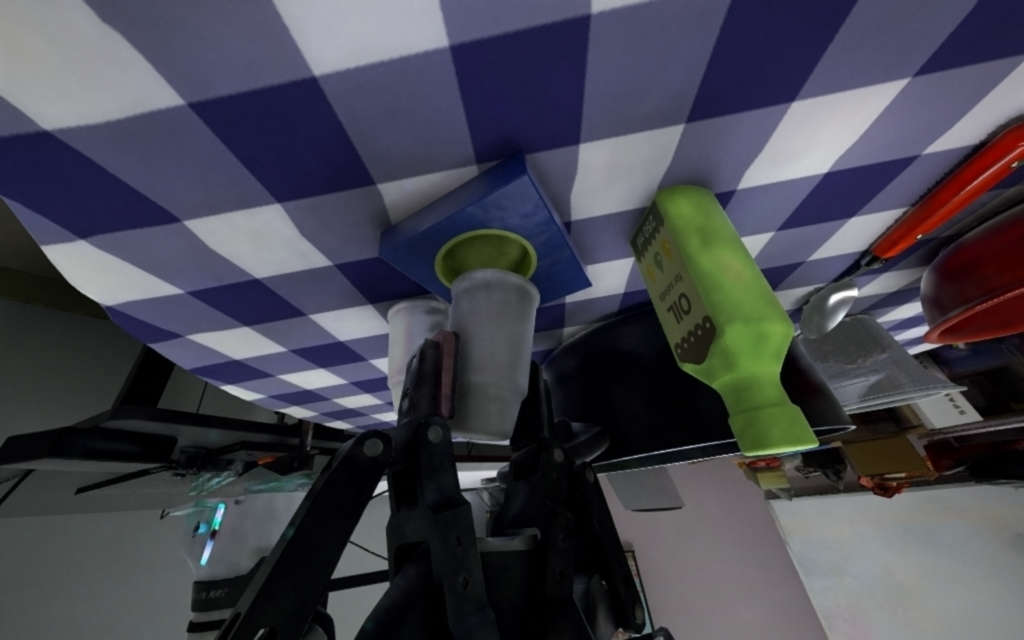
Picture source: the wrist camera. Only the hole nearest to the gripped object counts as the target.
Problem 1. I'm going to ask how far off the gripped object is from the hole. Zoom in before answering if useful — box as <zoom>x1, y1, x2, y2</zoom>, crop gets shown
<zoom>390, 150, 740, 500</zoom>
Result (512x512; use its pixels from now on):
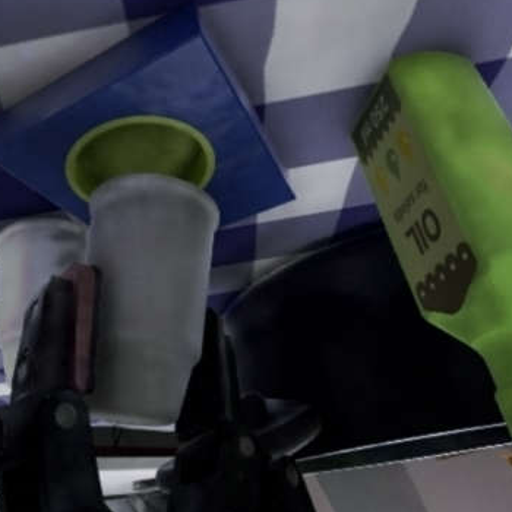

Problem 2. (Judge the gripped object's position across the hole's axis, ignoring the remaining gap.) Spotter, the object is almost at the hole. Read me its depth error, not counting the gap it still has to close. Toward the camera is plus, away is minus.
-6 mm

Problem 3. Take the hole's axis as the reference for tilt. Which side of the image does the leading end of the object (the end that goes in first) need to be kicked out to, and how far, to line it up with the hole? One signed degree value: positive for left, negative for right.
12°

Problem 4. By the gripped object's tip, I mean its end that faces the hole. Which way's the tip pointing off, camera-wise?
Toward the camera.

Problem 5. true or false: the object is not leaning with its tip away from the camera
true
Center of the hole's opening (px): (141, 171)
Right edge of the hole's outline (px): (207, 164)
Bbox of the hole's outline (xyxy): [73, 122, 207, 210]
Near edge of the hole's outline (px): (135, 122)
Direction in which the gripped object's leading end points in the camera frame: [0.09, -0.88, 0.46]
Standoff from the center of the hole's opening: 14 mm
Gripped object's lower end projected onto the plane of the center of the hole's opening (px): (150, 180)
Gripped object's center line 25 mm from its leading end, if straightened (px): (162, 274)
